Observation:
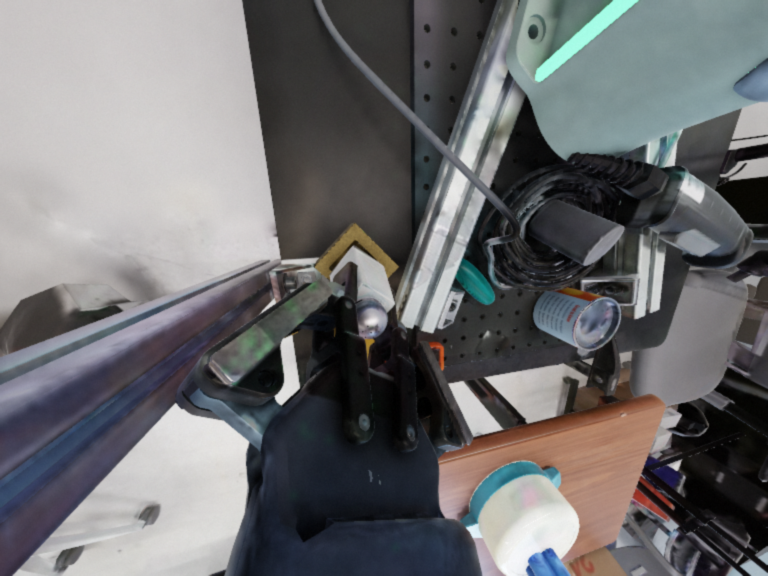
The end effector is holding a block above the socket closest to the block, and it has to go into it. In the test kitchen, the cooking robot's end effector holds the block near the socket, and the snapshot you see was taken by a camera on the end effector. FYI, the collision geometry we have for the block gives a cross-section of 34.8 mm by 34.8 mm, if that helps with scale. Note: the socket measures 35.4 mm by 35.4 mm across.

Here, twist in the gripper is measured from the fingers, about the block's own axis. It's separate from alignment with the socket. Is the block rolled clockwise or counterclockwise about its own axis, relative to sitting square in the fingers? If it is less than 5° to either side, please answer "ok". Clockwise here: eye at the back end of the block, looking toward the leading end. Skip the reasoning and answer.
ok
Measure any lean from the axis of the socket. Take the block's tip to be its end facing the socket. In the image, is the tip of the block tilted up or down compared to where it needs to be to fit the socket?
up
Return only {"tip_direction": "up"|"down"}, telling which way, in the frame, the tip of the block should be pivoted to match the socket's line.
{"tip_direction": "down"}
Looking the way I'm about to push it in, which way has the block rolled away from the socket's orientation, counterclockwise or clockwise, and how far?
Counterclockwise, 6°.
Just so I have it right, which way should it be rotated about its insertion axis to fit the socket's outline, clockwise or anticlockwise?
Clockwise
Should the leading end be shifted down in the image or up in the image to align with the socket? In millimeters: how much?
up, 1 mm
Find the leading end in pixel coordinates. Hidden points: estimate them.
(357, 270)
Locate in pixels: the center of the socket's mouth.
(356, 267)
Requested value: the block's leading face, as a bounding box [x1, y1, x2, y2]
[328, 243, 384, 293]
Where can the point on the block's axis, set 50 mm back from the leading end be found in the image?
(364, 303)
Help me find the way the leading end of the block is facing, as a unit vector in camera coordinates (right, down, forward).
[-0.20, -0.52, 0.83]
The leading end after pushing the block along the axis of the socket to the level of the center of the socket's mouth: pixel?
(356, 268)
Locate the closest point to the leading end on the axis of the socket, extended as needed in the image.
(357, 269)
